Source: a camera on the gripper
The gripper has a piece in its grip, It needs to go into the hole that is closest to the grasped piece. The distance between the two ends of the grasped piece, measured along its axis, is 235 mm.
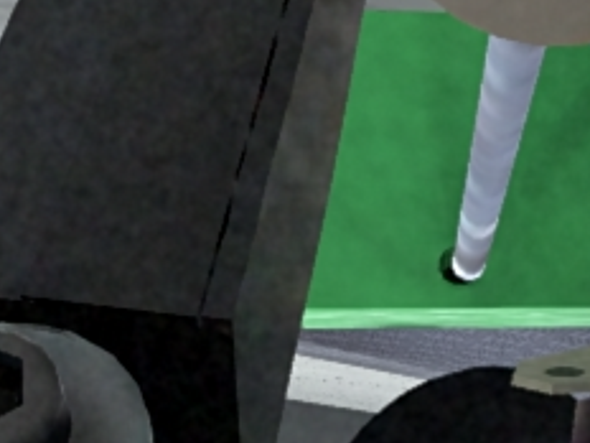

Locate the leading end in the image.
(468, 264)

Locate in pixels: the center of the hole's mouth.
(459, 265)

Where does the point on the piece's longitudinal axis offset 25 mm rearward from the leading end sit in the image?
(479, 233)

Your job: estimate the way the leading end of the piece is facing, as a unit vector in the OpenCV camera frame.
[-0.15, 0.21, 0.97]

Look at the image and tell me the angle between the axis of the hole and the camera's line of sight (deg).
8 degrees

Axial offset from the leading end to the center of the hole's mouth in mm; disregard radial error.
Unclear from nearly end-on: roughly 0 to 10 mm. A look from the side would settle it.

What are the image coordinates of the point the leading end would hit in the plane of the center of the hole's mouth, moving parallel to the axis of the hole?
(468, 266)

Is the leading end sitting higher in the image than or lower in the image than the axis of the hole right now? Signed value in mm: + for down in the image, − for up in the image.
0.1

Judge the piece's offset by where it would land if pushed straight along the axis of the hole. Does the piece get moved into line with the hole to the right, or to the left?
left

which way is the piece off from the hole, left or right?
right

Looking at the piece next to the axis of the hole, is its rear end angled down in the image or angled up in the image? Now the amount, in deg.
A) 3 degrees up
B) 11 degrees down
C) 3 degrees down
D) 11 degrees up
A

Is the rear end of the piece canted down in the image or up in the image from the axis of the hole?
Up
